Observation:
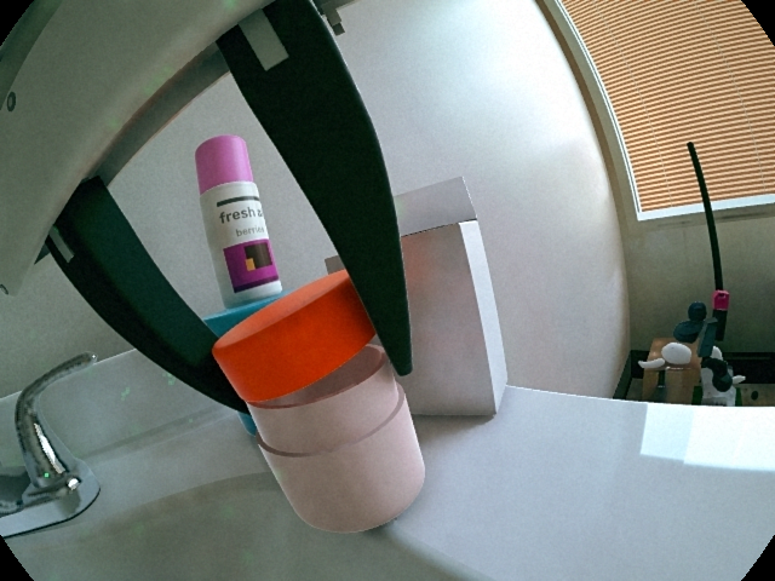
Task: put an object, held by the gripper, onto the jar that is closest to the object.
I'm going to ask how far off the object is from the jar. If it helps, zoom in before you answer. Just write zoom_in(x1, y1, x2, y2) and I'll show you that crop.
zoom_in(160, 260, 400, 500)
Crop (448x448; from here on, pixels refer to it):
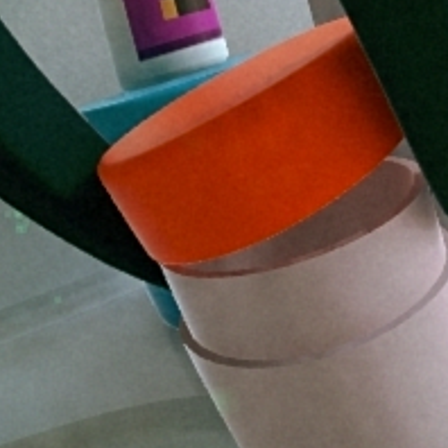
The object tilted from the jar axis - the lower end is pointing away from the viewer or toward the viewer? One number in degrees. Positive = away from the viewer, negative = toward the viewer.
2
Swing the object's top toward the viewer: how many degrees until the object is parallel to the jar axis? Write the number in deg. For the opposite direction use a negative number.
-2
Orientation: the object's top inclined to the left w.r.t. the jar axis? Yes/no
yes
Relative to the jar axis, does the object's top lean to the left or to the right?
left
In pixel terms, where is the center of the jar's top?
(288, 207)
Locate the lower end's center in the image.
(278, 170)
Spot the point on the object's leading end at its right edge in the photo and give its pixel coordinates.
(410, 96)
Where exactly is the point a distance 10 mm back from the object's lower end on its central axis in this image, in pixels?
(250, 122)
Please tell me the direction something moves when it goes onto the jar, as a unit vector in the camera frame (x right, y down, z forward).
[0.25, 0.96, 0.13]
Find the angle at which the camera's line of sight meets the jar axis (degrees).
72
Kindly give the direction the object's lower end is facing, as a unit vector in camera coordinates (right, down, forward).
[0.42, 0.88, 0.22]
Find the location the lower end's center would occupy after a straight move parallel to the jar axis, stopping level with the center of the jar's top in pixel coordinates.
(290, 205)
